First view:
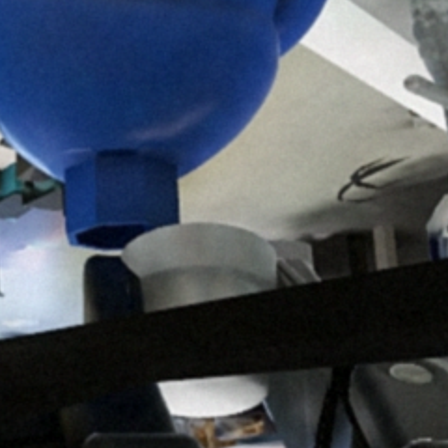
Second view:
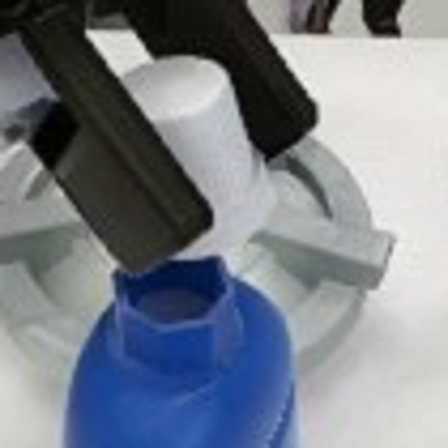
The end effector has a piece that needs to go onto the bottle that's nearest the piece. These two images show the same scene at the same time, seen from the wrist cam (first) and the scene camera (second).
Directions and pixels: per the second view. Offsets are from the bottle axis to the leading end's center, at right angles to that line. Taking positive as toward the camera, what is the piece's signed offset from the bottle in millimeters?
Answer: -11 mm
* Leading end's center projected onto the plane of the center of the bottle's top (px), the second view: (197,232)
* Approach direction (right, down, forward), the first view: [0.00, -0.97, 0.26]
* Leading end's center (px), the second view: (197,210)
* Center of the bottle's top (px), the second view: (173,282)
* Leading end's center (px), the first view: (196,259)
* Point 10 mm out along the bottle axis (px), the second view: (172,238)
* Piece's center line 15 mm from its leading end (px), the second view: (178,132)
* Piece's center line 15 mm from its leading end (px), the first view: (202,345)
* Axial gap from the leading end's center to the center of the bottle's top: 5 mm
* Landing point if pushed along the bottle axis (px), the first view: (194,230)

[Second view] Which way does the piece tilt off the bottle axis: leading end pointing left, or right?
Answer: Right

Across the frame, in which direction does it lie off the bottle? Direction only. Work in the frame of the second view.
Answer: right
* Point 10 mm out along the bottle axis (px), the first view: (126,296)
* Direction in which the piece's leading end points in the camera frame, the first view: [0.05, -0.86, 0.50]
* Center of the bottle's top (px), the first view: (123,237)

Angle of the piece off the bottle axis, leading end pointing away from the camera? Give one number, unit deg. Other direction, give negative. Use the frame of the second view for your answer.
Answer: -8

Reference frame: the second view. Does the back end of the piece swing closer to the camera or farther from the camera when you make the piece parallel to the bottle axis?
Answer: Closer

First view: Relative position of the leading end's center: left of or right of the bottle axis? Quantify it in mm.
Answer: 12 mm right
